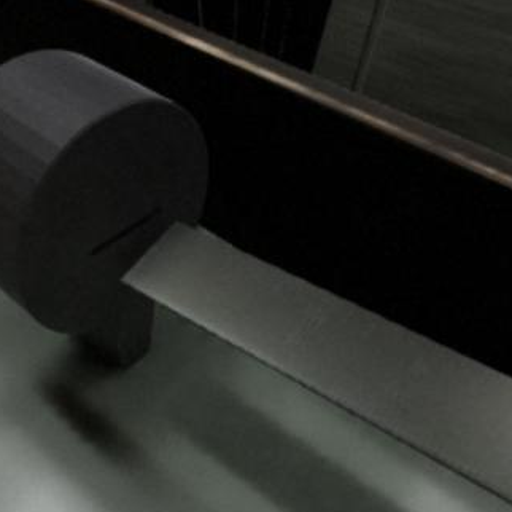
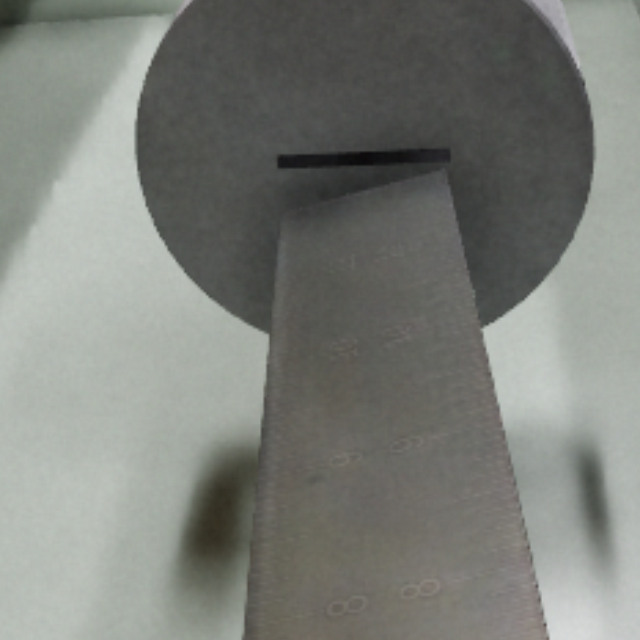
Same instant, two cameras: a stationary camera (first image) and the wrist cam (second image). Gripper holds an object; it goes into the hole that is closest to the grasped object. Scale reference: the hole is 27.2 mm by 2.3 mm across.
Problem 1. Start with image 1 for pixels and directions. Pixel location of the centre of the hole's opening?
(127, 231)
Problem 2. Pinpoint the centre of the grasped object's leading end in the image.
(149, 250)
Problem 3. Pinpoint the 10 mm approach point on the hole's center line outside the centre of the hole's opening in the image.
(151, 247)
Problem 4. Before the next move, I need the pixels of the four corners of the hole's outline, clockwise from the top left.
(90, 250), (159, 207), (160, 213), (91, 257)
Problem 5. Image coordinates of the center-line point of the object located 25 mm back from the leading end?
(219, 286)
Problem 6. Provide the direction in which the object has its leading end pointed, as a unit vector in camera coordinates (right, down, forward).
[-0.79, -0.46, 0.40]
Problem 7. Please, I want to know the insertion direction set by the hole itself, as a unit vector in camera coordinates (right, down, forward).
[-0.74, -0.56, 0.38]
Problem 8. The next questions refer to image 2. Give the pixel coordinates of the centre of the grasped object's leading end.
(363, 194)
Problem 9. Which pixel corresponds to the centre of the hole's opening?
(362, 158)
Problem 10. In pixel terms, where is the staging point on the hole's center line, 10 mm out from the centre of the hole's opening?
(359, 185)
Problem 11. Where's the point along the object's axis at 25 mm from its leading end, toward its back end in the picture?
(367, 258)
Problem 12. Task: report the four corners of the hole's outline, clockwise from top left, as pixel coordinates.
(276, 155), (449, 147), (450, 161), (277, 169)
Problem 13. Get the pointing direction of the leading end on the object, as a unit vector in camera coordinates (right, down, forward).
[0.02, -0.23, 0.97]
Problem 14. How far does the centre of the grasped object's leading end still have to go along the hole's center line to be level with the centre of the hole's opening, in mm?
9 mm
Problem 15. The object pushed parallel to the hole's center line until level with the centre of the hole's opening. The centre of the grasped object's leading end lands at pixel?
(366, 170)
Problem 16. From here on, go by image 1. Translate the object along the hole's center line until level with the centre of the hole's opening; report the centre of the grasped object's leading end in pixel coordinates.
(128, 236)
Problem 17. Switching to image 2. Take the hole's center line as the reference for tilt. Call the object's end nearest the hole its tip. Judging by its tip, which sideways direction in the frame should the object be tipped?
Right
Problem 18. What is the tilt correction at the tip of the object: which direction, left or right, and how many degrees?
Right, 4°
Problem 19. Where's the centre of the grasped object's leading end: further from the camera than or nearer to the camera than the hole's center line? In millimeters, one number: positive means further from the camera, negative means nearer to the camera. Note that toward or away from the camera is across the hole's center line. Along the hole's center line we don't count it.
2
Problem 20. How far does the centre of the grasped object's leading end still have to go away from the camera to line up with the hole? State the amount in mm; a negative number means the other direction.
-2
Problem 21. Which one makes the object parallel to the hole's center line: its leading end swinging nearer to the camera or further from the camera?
Nearer
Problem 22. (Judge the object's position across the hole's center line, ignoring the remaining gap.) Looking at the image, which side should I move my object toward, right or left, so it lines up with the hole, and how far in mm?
Left, 1 mm
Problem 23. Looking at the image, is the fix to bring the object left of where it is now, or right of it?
The fix is to bring it left.
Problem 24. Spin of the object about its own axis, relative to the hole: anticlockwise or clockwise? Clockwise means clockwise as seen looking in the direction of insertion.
Anticlockwise
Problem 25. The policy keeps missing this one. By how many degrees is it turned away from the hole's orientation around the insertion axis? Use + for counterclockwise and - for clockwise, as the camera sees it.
11°
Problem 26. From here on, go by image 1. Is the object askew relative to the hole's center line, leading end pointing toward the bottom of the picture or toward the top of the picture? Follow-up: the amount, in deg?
6 deg down
